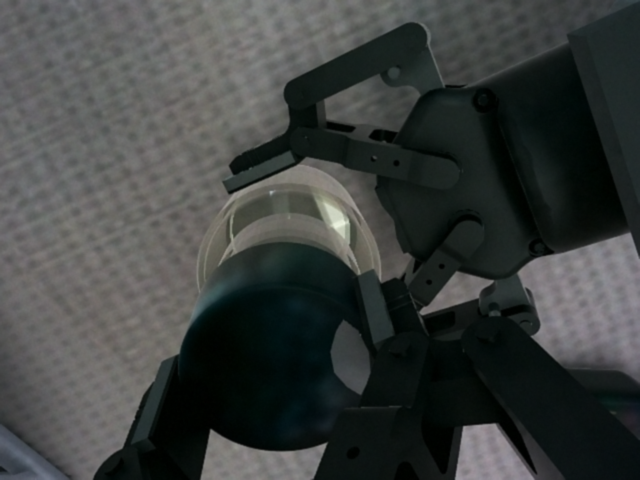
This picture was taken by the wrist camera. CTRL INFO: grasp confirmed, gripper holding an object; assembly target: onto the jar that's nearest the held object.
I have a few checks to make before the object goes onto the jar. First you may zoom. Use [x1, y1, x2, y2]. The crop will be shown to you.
[100, 120, 400, 420]
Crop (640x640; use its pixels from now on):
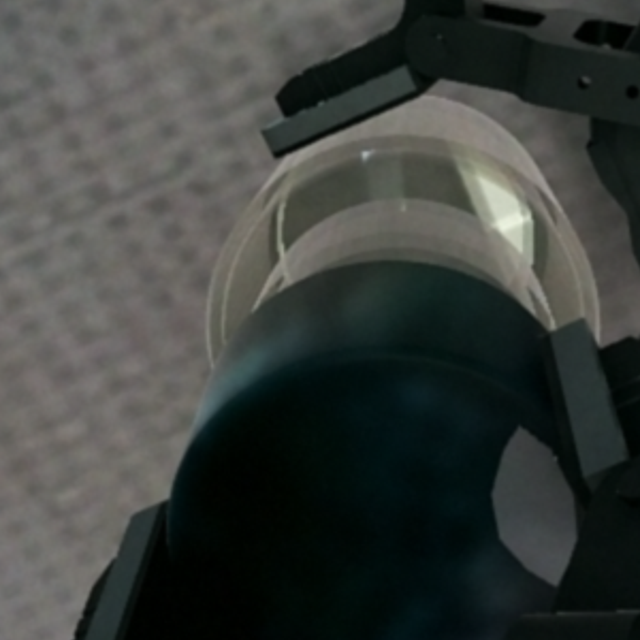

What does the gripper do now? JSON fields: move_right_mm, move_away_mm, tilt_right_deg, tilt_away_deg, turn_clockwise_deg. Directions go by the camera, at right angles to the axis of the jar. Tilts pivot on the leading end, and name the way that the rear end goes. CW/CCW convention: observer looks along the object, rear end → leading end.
{"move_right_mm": 0.8, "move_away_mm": -3.4, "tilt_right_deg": -1, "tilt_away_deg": -9, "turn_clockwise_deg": 0}
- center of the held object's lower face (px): [393, 431]
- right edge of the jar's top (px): [570, 407]
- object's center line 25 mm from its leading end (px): [389, 530]
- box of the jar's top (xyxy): [229, 232, 569, 550]
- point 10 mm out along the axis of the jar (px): [399, 421]
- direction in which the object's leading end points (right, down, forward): [-0.04, -0.40, 0.92]
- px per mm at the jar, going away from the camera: 5.8
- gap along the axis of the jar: 6.0 mm
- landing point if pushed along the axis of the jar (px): [394, 417]
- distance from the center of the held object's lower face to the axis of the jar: 3.5 mm
